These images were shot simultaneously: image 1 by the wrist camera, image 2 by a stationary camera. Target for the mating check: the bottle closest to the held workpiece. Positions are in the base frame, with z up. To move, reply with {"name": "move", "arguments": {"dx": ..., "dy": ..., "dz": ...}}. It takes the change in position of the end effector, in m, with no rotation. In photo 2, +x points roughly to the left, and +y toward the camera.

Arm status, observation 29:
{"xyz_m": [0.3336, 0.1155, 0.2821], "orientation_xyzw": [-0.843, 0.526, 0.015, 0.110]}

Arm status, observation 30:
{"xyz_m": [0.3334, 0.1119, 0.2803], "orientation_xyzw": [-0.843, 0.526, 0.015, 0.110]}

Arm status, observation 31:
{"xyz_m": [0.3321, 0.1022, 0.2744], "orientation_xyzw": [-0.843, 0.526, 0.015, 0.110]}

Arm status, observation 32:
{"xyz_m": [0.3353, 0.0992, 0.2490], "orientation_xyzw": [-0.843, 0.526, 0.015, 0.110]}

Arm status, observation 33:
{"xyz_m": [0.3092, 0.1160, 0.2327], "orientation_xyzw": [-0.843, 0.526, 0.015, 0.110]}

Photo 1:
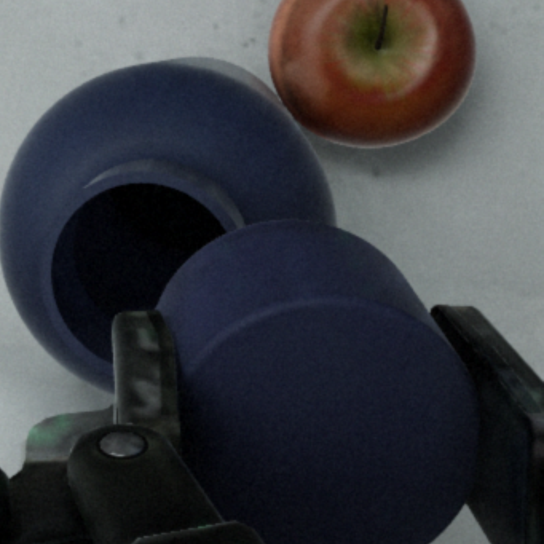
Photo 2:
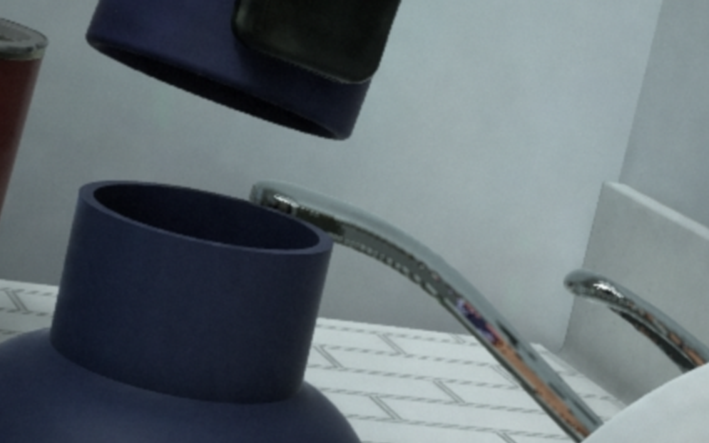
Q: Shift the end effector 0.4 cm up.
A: {"name": "move", "arguments": {"dx": 0.0000, "dy": 0.0000, "dz": 0.0040}}
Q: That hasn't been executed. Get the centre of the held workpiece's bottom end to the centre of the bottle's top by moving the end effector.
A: {"name": "move", "arguments": {"dx": -0.0037, "dy": 0.0237, "dz": -0.0139}}
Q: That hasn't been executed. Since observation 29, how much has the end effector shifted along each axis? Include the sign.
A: [-0.0244, 0.0005, -0.0494]
